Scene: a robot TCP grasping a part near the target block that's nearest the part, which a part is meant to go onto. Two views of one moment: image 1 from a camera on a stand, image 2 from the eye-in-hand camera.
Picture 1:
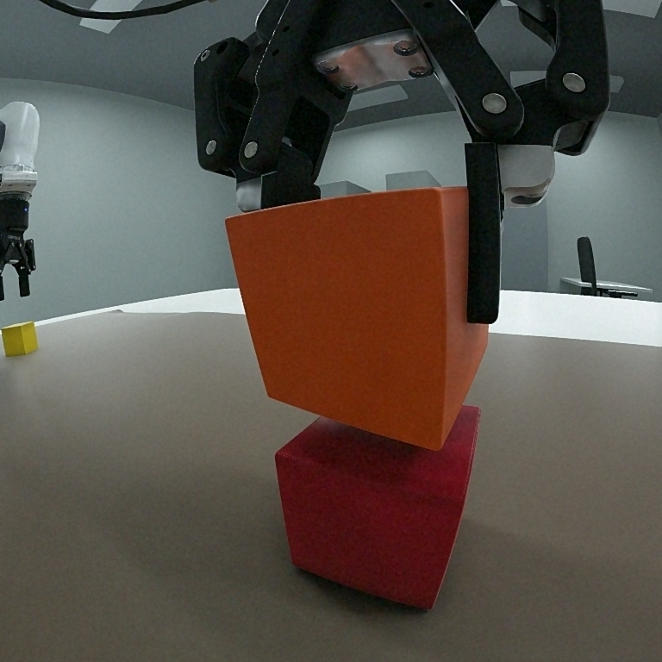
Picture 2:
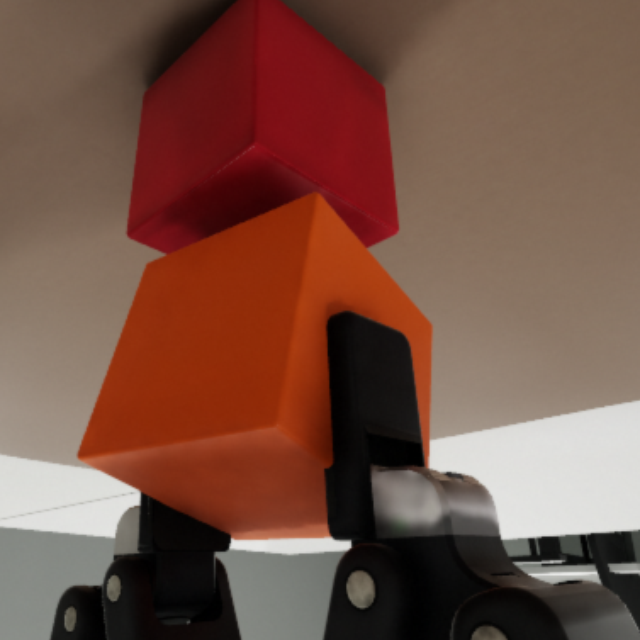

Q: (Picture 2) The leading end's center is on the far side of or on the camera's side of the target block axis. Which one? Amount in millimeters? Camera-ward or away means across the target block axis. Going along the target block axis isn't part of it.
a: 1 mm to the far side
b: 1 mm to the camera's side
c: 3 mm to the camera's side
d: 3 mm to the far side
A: a
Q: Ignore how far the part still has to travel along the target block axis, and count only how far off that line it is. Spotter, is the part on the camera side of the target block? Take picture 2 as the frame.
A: No
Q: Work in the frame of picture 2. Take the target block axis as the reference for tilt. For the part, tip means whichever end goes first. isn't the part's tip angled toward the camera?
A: no
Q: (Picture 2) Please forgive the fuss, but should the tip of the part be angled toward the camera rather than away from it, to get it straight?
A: Yes
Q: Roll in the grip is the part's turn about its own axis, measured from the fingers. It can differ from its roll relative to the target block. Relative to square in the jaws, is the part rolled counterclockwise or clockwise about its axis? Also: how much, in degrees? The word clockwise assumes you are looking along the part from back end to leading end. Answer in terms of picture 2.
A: Clockwise, 5.7 degrees
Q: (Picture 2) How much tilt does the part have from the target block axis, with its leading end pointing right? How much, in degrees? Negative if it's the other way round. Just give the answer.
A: 9.4
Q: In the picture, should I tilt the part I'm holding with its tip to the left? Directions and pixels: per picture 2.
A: Yes
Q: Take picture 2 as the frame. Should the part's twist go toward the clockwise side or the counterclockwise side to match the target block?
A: counterclockwise
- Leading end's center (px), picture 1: (386, 372)
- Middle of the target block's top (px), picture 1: (392, 429)
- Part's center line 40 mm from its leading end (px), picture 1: (373, 230)
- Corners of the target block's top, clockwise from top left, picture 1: (270, 452), (350, 388), (482, 405), (466, 499)
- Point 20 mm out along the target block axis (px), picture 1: (394, 362)
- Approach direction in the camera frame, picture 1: [0.04, 0.98, 0.20]
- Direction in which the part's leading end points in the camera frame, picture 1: [0.14, 0.91, 0.39]
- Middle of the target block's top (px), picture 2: (261, 236)
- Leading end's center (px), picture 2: (289, 293)
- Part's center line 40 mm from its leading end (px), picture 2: (259, 452)
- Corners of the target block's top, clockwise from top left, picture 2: (122, 238), (253, 141), (403, 234), (266, 299)
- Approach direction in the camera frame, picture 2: [0.01, -0.90, 0.44]
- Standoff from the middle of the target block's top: 15 mm
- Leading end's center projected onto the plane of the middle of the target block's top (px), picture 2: (288, 238)
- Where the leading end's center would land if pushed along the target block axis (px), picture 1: (385, 418)
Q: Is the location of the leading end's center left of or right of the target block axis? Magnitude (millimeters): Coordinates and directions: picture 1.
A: Left, 2 mm
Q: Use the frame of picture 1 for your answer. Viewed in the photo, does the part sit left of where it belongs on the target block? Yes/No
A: Yes
